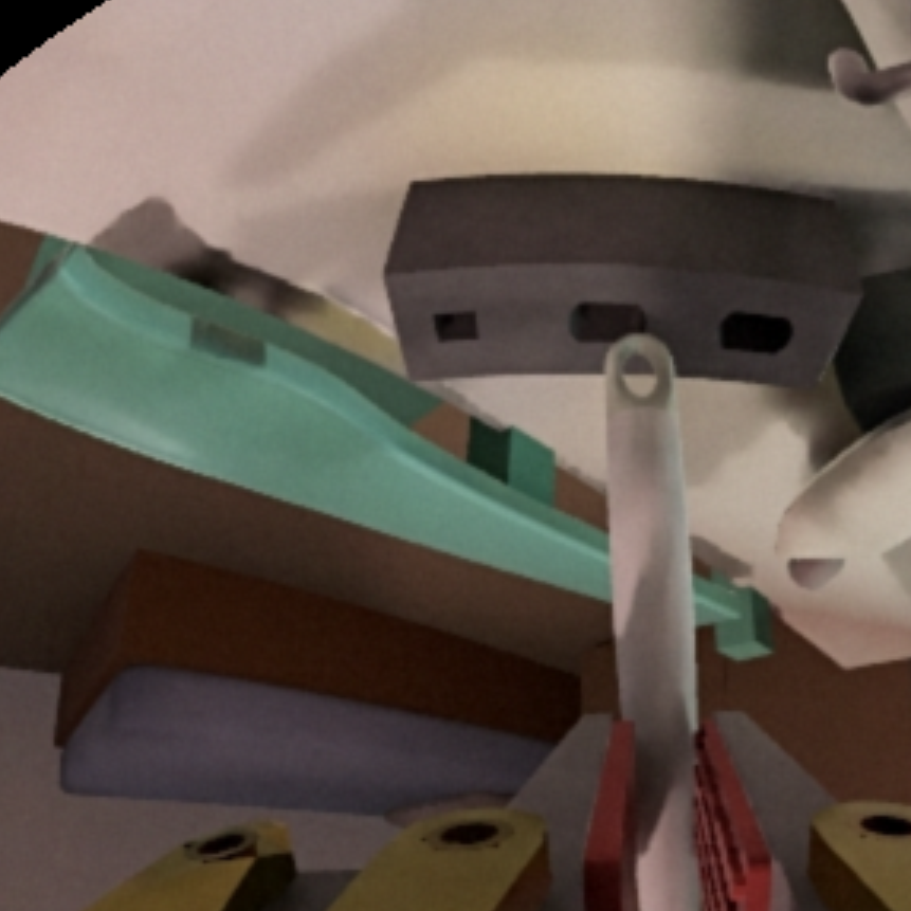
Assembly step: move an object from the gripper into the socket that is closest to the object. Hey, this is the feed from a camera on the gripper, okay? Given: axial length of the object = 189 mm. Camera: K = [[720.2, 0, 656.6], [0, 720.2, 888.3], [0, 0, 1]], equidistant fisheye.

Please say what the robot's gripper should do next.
Shift the object 6.1 mm left and 4.0 mm away from the camera. Then push it straight in.
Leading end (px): (637, 339)
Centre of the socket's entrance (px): (607, 323)
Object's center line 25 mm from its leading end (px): (642, 429)
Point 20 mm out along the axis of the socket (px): (607, 386)
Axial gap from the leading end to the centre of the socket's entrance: 9.8 mm
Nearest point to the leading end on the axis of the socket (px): (607, 353)
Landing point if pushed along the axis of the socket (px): (635, 309)
